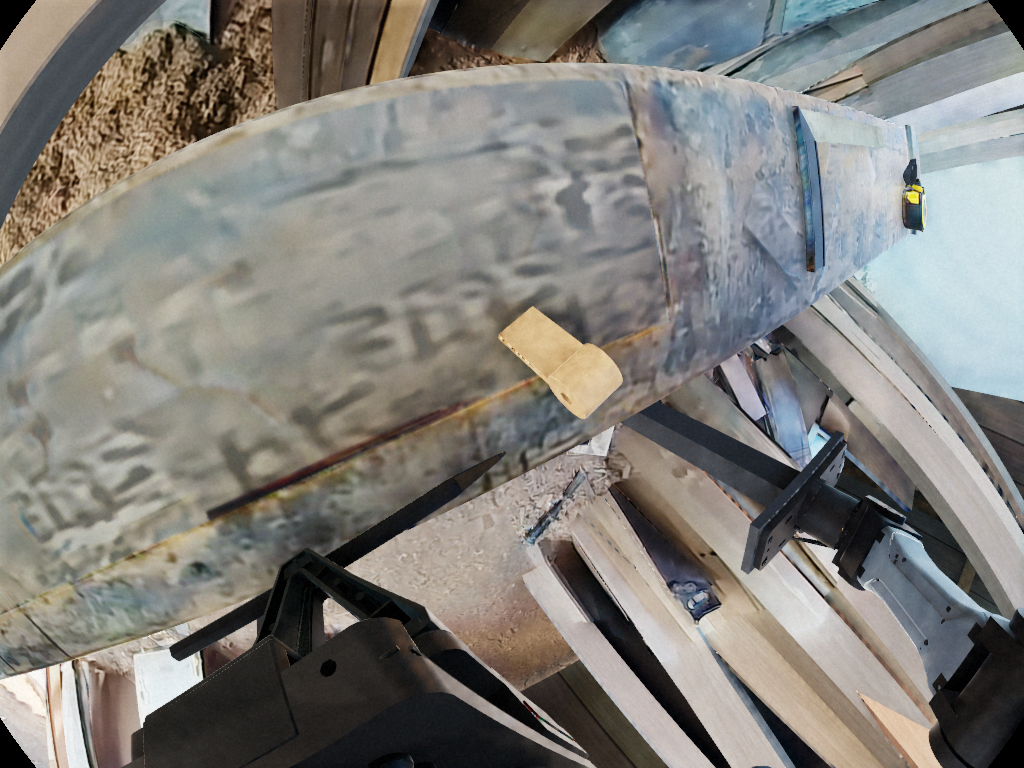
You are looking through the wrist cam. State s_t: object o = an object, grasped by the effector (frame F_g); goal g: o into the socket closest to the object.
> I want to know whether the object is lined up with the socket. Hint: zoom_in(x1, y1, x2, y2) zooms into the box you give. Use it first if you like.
zoom_in(460, 350, 650, 540)
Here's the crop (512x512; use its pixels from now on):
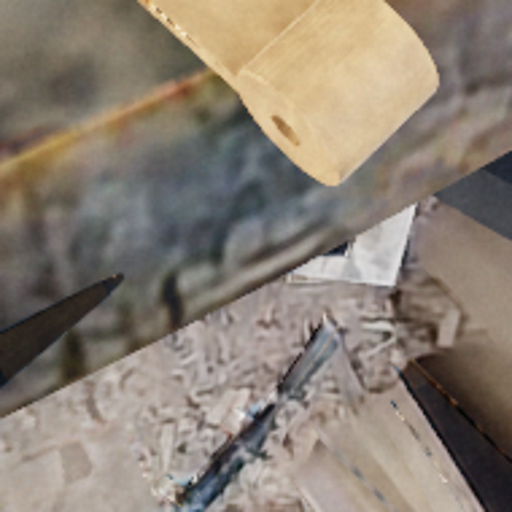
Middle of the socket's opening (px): [286, 130]
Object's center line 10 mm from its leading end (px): [59, 318]
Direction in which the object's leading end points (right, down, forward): [0.81, -0.51, 0.29]
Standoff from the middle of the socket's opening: 29 mm
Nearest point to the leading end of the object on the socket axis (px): [124, 277]
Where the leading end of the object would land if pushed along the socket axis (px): [284, 128]
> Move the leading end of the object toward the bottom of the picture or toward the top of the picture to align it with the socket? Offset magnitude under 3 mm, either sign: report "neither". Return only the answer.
neither
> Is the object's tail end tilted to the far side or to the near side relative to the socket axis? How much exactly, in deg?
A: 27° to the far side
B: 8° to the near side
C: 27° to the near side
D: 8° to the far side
B
